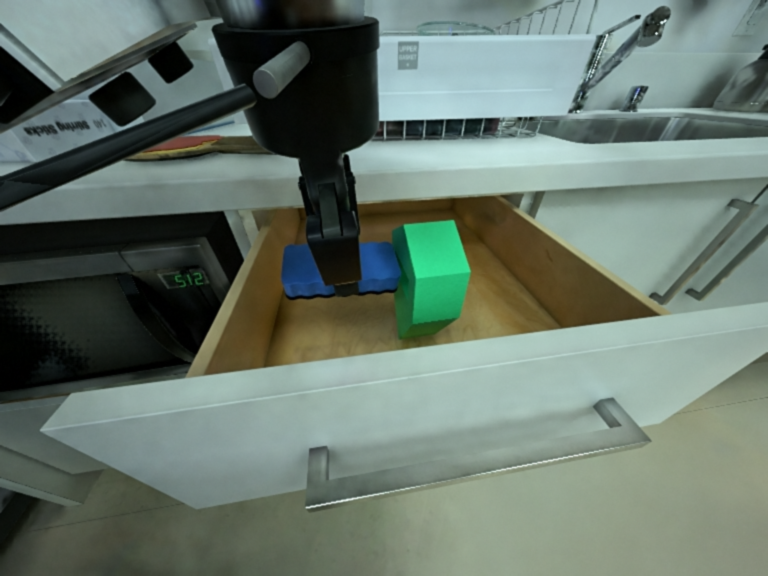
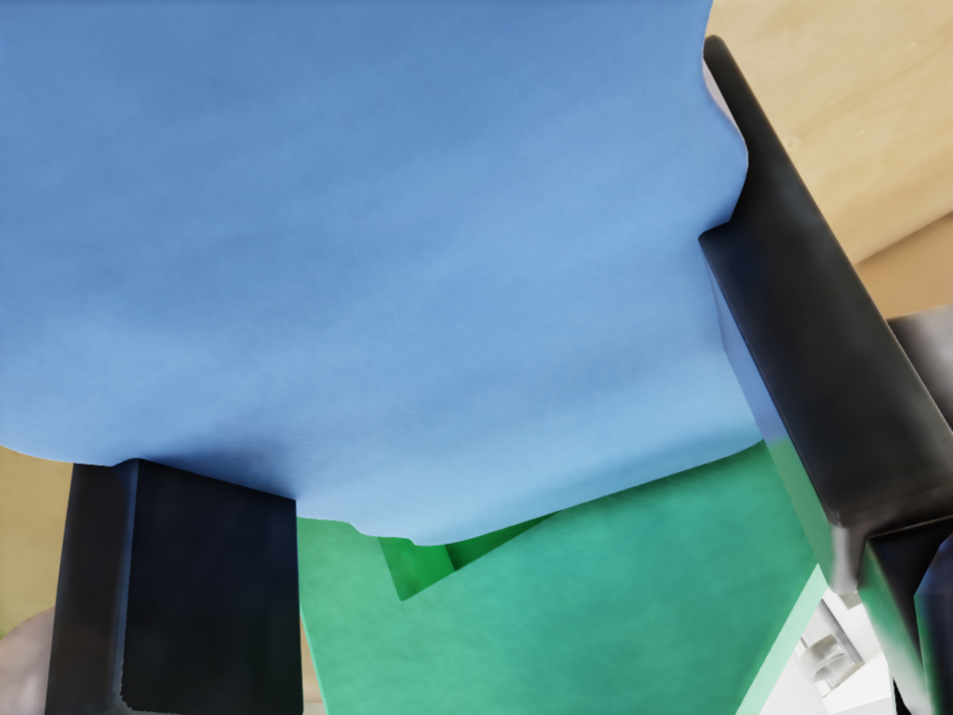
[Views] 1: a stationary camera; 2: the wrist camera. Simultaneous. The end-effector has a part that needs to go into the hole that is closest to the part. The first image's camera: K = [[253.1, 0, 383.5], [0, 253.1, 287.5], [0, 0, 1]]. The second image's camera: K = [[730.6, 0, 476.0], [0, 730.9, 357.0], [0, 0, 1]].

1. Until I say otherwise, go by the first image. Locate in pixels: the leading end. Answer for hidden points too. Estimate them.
(395, 266)
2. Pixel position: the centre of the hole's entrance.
(401, 273)
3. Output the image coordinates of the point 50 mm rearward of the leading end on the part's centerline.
(345, 268)
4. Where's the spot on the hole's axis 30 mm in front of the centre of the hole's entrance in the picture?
(371, 277)
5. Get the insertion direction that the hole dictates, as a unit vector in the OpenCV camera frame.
[0.98, -0.12, 0.14]
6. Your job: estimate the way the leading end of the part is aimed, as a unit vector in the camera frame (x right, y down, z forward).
[0.98, -0.07, 0.21]
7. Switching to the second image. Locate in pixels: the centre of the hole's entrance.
(516, 454)
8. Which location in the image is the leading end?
(572, 430)
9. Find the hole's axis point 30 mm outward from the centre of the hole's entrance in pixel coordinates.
(435, 385)
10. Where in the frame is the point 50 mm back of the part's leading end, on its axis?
(436, 302)
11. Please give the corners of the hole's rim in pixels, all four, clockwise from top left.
(356, 476), (627, 311), (706, 428), (399, 603)
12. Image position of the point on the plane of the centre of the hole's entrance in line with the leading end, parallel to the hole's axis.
(578, 437)
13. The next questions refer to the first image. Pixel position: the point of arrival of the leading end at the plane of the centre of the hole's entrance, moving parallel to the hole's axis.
(398, 265)
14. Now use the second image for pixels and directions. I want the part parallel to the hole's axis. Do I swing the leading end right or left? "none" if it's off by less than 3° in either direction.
none
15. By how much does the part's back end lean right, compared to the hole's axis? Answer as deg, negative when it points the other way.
1
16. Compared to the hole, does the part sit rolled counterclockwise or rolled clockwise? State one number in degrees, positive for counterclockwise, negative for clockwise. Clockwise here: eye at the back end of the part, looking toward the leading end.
-12
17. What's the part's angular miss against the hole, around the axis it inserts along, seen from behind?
12 degrees clockwise
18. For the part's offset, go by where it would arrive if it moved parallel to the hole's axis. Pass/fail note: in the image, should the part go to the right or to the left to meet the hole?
To the left
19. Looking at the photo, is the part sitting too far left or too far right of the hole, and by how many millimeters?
Too far right, 10.5 mm
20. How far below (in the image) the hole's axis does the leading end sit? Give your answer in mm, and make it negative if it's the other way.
-1.4
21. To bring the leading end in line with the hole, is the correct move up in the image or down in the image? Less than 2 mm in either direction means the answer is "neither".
neither
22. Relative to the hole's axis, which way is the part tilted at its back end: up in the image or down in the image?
Down
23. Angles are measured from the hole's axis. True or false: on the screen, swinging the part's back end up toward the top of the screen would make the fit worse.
False
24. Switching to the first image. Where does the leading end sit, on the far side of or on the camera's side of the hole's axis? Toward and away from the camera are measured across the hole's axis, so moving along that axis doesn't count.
Far side
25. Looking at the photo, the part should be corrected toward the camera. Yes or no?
Yes
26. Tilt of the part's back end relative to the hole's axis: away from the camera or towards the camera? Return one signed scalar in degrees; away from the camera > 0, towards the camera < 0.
-4
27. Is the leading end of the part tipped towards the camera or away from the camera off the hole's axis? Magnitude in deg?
Away, 4°
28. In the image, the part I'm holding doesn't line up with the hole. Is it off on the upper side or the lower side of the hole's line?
upper
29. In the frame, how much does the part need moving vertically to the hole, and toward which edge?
8.2 mm, toward the bottom edge
